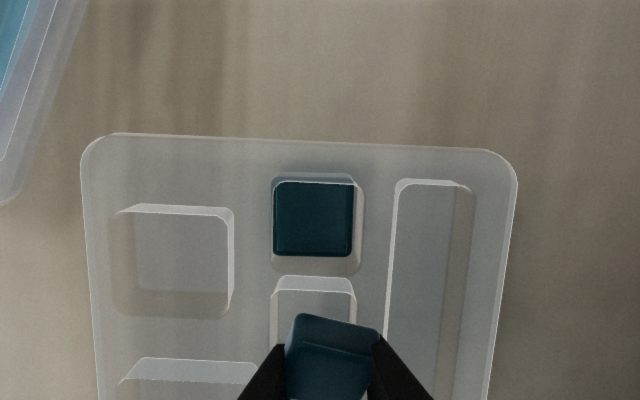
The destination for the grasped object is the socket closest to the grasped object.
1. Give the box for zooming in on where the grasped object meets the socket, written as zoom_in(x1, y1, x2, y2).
zoom_in(250, 210, 440, 400)
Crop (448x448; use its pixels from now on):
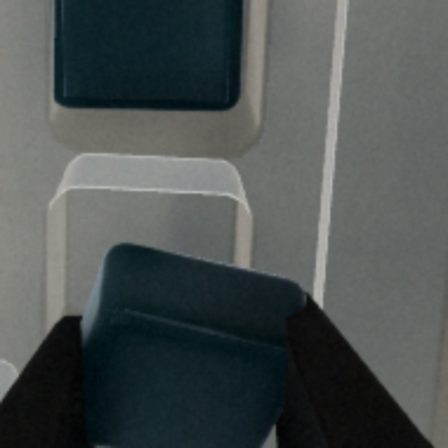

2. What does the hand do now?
Tilt the grasped object's back end 19 deg nearer to the camera, pivoting on its leading end. Turn it 13 deg anticlockwise, as seen from its back end. Shift the grasped object 3.8 mm to the left and 0.7 mm further from the camera. Then guide it straight in.

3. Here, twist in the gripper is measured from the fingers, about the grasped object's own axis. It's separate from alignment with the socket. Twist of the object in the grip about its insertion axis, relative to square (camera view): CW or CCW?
CW

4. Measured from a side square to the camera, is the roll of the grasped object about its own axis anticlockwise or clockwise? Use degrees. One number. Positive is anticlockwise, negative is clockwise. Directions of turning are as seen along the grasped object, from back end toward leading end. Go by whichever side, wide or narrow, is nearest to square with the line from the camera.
-15

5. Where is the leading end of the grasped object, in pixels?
(182, 318)

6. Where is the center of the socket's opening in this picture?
(147, 291)

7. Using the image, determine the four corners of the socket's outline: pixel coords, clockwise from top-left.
(46, 186), (257, 197), (243, 391), (42, 380)

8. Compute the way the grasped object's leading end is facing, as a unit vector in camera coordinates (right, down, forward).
[0.03, -0.53, 0.85]

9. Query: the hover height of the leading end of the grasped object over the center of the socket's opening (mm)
6.3

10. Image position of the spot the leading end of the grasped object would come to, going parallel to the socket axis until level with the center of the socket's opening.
(182, 287)

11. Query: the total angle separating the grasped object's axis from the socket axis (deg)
19
